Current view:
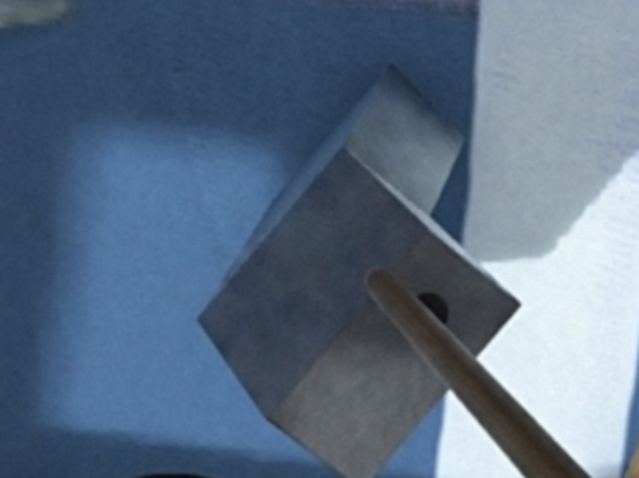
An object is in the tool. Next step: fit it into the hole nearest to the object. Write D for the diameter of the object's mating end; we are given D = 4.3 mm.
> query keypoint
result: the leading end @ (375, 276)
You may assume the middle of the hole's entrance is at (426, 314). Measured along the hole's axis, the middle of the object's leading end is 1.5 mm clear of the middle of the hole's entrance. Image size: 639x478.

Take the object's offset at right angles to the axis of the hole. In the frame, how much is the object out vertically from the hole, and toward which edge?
6.2 mm, toward the top edge

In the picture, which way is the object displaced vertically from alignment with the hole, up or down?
Up

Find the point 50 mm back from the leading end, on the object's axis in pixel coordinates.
(515, 431)

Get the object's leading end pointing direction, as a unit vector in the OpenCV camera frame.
[-0.22, -0.34, 0.91]

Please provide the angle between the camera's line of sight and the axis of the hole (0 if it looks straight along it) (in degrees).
27°

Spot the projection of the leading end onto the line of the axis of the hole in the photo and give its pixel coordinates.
(430, 318)

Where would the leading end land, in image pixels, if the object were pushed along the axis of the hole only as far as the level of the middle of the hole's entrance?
(371, 272)

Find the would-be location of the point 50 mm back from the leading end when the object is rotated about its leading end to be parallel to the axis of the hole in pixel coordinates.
(516, 429)

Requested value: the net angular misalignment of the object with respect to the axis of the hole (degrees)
0°
